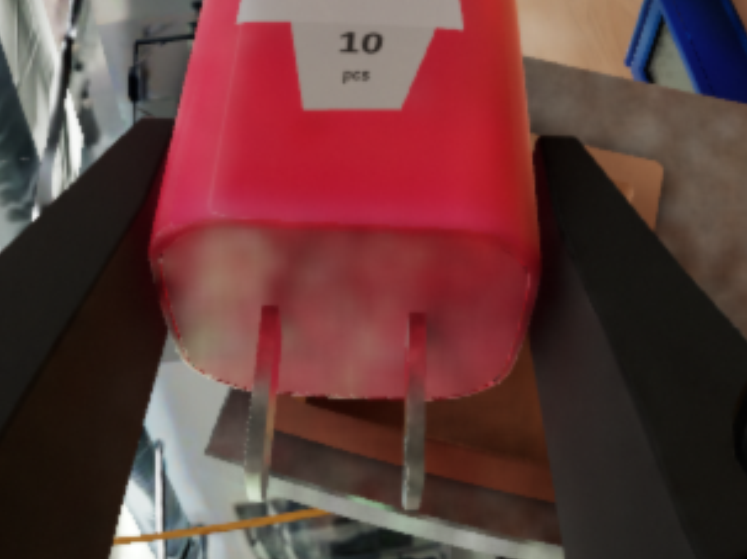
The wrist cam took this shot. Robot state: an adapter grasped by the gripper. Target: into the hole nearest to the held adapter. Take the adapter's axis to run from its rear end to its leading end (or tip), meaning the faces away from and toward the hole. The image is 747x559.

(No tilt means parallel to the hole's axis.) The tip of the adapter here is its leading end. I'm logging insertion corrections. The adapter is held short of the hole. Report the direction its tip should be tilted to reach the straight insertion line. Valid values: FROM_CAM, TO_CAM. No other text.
FROM_CAM

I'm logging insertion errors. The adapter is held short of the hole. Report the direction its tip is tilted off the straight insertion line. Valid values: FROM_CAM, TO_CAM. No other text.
TO_CAM

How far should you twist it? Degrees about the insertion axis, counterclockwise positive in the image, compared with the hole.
-15

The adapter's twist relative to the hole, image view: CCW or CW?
CCW

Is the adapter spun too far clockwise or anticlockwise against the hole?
anticlockwise

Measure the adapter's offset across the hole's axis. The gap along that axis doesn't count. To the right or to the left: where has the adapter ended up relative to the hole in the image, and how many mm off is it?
To the left, 14 mm
